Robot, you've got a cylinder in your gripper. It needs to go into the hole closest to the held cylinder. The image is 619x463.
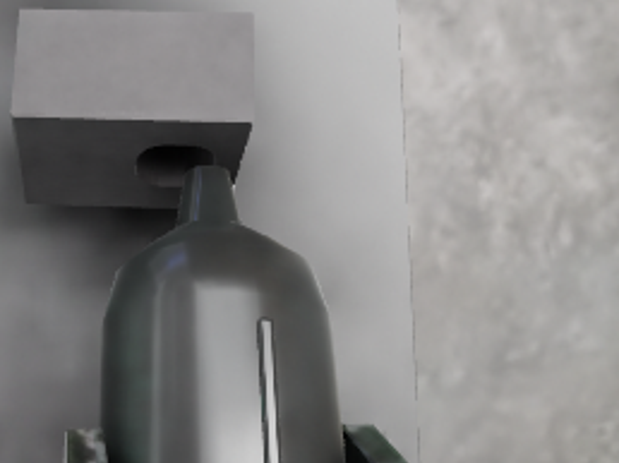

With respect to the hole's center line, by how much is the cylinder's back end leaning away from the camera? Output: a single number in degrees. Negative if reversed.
0.3
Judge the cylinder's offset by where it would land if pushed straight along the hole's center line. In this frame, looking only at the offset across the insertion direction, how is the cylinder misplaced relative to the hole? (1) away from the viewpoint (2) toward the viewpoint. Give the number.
2
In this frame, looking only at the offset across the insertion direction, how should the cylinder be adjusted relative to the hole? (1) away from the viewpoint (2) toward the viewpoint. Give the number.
1
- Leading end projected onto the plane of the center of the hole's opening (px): (206, 160)
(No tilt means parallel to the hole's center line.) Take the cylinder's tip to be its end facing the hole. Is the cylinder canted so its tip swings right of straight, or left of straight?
Left
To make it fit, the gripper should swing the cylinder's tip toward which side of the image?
Right
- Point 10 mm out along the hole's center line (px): (174, 206)
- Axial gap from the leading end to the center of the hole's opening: 4.0 mm
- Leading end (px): (206, 176)
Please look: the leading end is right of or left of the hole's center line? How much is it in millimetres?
Right, 6.7 mm
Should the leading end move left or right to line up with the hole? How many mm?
Left, 6.7 mm
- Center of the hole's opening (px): (175, 166)
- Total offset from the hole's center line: 7.0 mm
